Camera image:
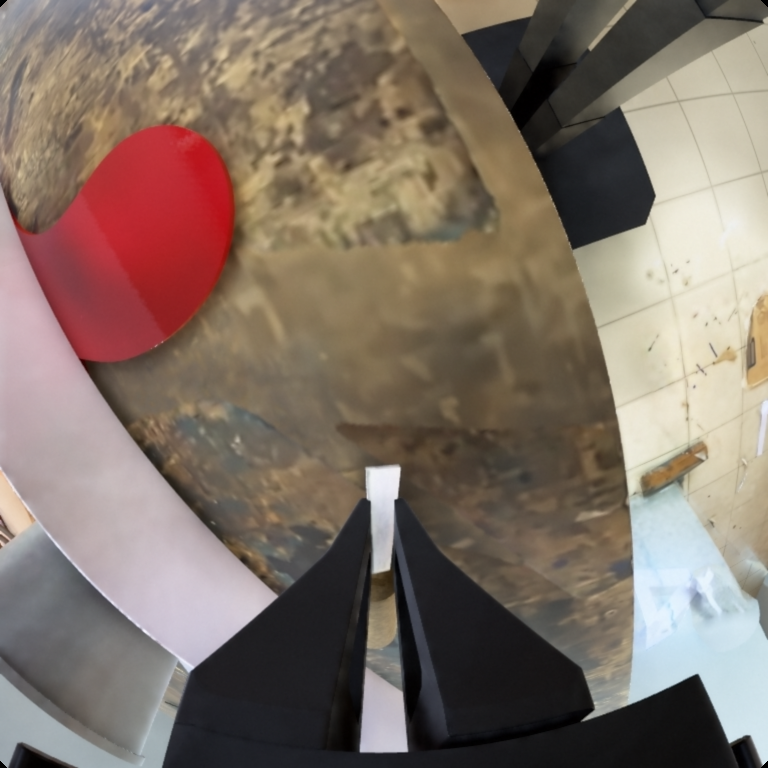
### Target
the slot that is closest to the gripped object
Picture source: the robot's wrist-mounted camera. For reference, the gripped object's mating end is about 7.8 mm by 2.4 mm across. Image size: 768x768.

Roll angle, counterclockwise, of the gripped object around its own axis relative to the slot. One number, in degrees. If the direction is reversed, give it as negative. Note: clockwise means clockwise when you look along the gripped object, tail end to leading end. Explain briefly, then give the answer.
Across its leading end, its midline runs from (371, 572) to (389, 570)
Matched to the slot, that would run from (371, 570) to (389, 572)
So it's rolled about 17° counterclockwise
Answer: 17
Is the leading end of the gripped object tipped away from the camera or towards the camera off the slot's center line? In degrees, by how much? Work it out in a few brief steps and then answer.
If it were straight, the gripped object would be seen about 38° from end-on
It's seen about 49° from end-on
Its tail end leans 49 - 38 = 11° away from the camera, so its leading end points towards the camera
Answer: 11° towards
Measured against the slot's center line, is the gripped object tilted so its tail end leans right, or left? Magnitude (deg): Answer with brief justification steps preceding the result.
Leading end at (380, 571)
30 mm back along its center line: (381, 491)
If it were straight, that would be at (380, 503)
The difference has a component of 2.1 px right
At about 3.63 px/mm, that's 2.1 / 3.63 = 0.6 mm
Its tail end leans asin(0.6 / 30) = 1° that way, so its leading end points left
Answer: 1° right
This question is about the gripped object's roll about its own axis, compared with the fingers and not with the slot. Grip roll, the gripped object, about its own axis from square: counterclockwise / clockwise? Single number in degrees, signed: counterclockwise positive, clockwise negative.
8
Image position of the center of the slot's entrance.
(372, 581)
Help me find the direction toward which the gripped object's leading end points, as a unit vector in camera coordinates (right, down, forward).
[-0.02, 0.98, 0.20]
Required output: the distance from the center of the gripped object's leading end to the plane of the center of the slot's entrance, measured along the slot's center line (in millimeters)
5.4
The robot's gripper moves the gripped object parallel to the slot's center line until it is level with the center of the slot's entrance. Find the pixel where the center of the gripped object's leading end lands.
(380, 581)
